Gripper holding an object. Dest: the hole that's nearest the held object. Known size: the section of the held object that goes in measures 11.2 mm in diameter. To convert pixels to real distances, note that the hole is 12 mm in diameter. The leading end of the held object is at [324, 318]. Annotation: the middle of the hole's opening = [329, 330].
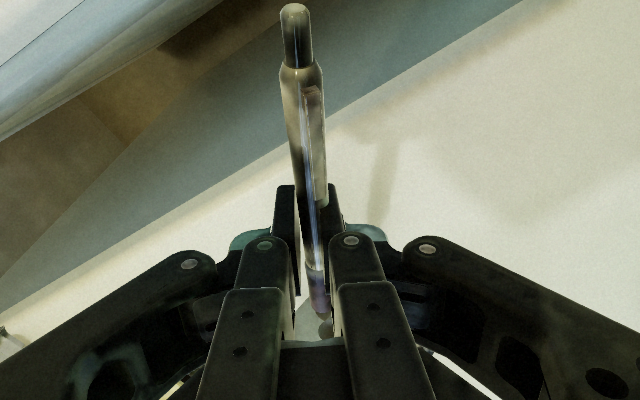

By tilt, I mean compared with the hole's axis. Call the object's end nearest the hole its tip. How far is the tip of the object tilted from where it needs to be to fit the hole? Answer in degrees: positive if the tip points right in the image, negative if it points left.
-4.6°
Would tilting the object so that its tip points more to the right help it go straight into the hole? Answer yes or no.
yes
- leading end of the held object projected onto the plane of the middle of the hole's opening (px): [328, 334]
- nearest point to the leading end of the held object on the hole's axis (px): [325, 314]
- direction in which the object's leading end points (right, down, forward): [0.05, 0.67, 0.74]
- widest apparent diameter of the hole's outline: 24 px
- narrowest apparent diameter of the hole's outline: 22 px
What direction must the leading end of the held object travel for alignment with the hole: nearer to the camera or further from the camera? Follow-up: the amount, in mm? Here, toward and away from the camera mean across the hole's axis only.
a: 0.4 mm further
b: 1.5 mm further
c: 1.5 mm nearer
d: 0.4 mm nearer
b
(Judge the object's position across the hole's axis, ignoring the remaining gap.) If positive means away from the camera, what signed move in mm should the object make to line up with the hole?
+1.5 mm
